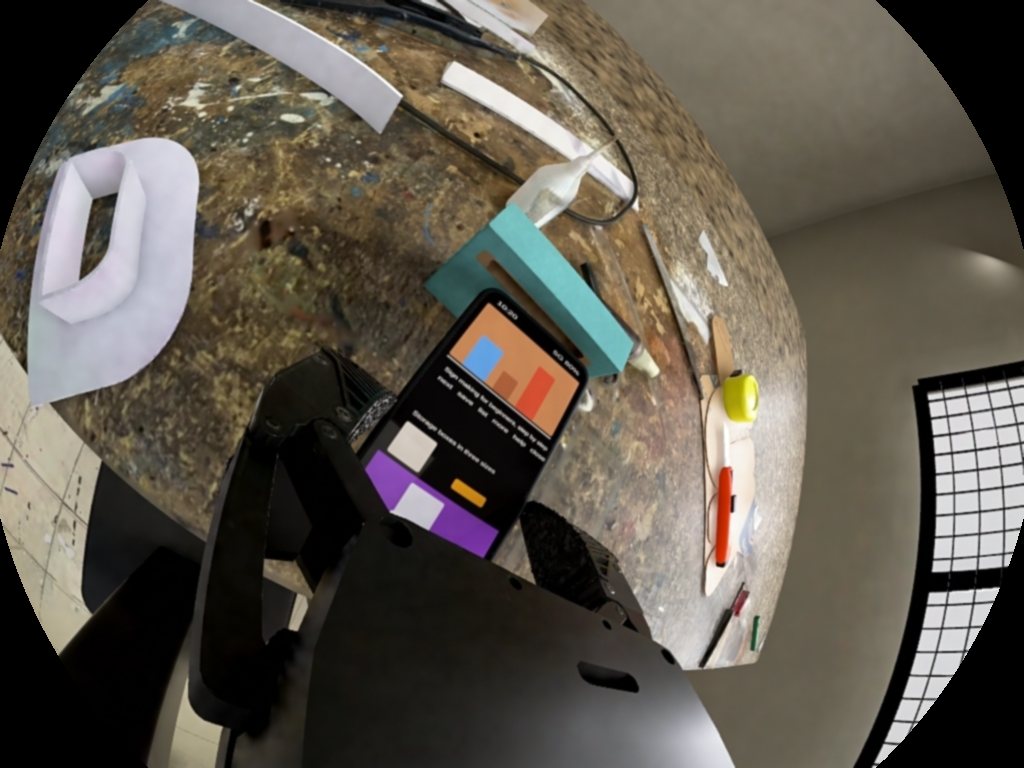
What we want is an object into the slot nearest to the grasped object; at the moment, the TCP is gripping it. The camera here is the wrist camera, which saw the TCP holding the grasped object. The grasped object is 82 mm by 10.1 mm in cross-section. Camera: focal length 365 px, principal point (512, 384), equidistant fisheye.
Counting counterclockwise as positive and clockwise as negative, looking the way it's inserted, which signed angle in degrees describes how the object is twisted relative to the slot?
7.8°

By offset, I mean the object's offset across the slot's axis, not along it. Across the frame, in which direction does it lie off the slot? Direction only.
right
